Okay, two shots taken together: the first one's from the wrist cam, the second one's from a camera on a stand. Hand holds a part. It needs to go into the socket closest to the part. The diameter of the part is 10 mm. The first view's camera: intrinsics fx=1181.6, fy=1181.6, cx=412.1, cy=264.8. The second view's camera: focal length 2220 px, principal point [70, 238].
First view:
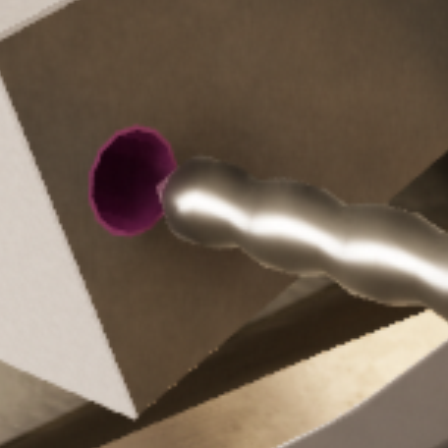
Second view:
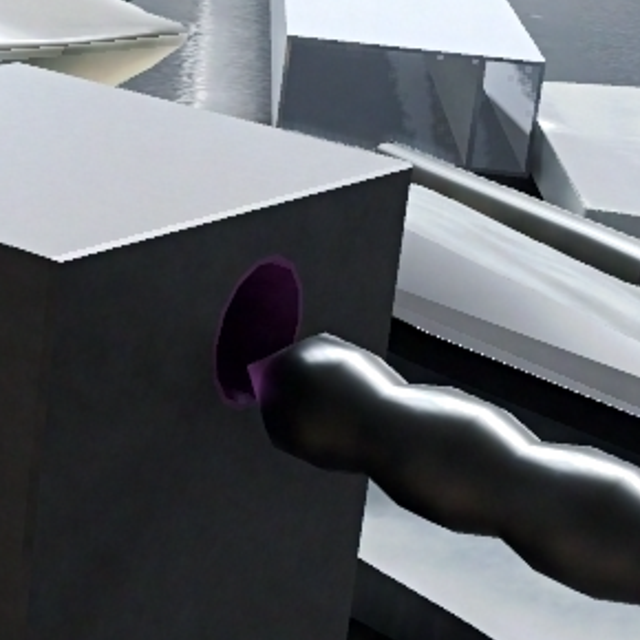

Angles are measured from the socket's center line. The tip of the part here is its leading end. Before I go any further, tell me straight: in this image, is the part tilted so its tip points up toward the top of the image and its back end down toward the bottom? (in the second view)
Yes
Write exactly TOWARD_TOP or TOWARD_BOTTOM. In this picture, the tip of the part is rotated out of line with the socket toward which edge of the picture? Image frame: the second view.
TOWARD_TOP
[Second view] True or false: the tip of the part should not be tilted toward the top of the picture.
True
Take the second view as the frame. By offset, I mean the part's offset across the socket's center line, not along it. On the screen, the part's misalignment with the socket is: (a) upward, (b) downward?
(b) downward
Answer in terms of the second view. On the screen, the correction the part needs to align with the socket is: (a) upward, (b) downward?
(a) upward
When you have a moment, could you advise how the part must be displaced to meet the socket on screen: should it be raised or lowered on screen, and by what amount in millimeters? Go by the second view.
Raised, 2.8 mm
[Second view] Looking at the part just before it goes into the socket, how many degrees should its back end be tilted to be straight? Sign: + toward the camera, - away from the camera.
-3°
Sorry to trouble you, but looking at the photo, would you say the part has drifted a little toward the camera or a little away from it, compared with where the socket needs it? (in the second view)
toward
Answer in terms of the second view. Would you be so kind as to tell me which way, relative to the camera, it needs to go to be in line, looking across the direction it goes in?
Away from the camera
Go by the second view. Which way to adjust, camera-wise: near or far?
Far.
